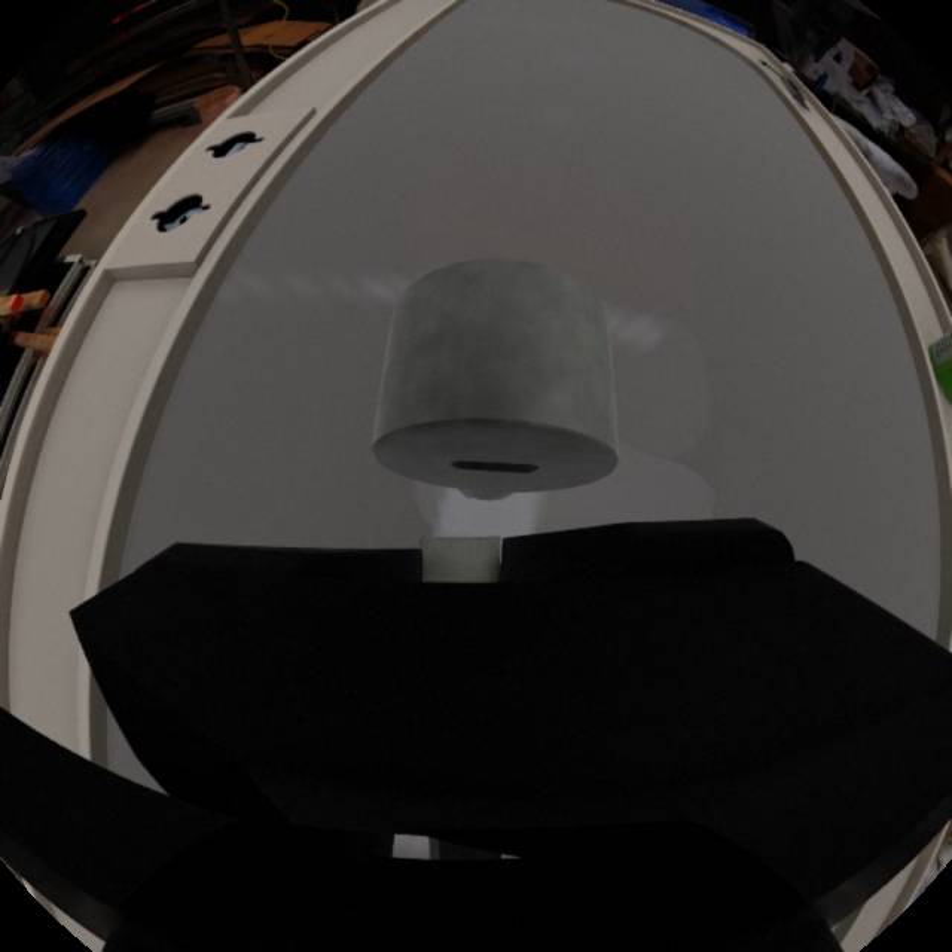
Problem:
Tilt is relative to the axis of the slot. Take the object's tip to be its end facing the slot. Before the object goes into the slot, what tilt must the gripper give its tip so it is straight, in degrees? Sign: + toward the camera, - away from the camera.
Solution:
+13°
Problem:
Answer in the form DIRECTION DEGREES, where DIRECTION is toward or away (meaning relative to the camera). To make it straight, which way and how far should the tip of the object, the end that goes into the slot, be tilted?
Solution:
toward 13
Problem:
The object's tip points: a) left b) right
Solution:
a
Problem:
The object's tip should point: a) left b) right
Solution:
b
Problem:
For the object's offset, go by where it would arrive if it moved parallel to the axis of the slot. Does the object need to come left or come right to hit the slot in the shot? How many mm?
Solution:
Right, 9 mm
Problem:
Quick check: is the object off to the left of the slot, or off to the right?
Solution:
It's off to the left.
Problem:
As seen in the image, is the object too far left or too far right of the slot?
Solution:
Too far left
